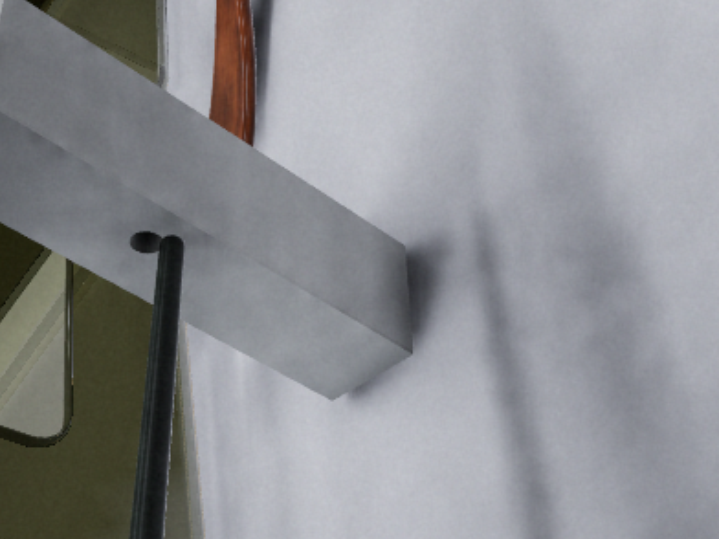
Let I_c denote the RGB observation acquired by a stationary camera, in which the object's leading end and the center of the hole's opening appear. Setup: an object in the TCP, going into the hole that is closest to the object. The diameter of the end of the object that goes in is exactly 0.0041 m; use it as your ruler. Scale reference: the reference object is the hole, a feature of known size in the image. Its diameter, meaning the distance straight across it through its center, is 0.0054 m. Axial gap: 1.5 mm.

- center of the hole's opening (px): [146, 242]
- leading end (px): [172, 239]
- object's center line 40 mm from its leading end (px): [152, 471]
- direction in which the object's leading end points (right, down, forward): [0.02, -0.73, 0.68]
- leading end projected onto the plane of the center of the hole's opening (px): [173, 232]
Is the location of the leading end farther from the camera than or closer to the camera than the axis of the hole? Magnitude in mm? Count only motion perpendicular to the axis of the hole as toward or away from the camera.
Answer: closer, 2.9 mm
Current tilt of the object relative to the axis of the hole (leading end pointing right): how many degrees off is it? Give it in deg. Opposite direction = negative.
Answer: +1
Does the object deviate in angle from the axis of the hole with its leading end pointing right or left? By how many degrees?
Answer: right, 1°
